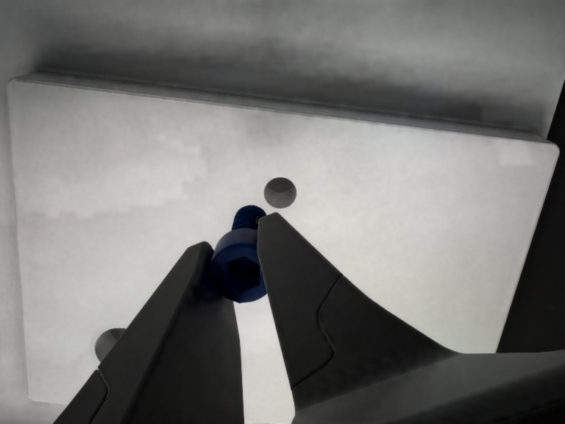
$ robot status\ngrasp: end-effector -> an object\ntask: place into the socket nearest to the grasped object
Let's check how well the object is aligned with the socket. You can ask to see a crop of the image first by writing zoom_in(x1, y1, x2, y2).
zoom_in(190, 120, 350, 280)
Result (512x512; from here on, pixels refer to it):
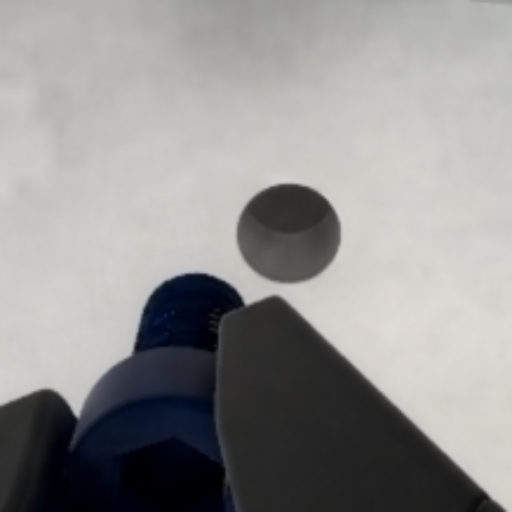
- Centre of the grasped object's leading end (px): (195, 320)
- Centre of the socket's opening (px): (289, 233)
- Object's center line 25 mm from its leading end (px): (172, 469)
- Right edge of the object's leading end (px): (249, 325)
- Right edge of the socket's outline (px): (340, 237)
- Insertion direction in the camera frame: [0.00, -0.35, 0.94]
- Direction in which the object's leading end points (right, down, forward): [0.00, -0.34, 0.94]
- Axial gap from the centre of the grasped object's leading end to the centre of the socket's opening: 23 mm
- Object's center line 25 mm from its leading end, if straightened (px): (173, 471)
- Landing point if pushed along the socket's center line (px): (209, 227)

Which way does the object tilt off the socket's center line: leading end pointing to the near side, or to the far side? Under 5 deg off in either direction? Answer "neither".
neither

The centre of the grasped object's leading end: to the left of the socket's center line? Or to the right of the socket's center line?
Left

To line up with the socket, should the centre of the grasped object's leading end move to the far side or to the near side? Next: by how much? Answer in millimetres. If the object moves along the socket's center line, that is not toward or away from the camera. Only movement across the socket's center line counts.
0 mm
